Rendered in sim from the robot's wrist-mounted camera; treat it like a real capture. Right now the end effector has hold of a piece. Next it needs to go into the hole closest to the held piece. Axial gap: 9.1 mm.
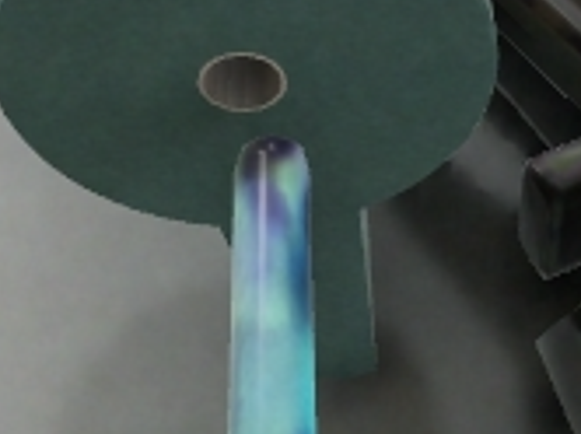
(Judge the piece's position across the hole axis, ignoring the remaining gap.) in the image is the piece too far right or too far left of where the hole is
too far right

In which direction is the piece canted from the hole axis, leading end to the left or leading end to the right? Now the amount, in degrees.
1° left

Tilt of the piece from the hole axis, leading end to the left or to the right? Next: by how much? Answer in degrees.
1° left

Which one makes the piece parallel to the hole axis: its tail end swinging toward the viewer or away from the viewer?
toward

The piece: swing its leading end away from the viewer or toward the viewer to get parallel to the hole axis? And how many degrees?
6° away

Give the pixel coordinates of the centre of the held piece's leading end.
(271, 150)

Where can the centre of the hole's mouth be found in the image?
(242, 82)

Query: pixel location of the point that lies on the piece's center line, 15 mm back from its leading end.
(271, 293)

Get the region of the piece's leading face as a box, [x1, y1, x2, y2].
[236, 131, 307, 169]

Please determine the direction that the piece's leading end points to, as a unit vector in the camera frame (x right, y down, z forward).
[-0.01, -0.78, 0.63]

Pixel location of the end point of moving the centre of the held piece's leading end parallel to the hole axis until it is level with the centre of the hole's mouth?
(272, 80)

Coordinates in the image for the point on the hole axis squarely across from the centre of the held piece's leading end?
(240, 153)

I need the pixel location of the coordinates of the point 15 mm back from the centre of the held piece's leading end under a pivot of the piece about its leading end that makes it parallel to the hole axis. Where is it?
(270, 285)
